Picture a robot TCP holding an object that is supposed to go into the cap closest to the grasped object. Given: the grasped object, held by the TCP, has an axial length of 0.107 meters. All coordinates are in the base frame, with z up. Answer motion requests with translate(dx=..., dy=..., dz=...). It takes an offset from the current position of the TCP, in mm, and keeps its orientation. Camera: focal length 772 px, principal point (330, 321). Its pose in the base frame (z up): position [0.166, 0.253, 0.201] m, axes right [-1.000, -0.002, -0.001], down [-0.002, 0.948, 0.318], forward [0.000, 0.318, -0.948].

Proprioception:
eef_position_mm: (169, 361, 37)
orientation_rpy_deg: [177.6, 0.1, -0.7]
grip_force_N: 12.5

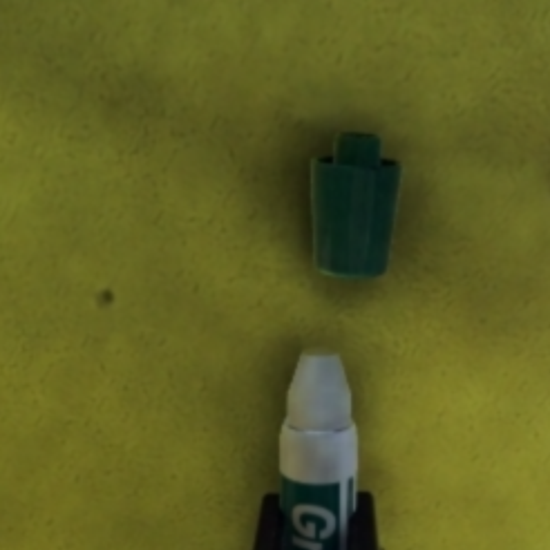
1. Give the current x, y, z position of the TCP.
(169, 361, 37)
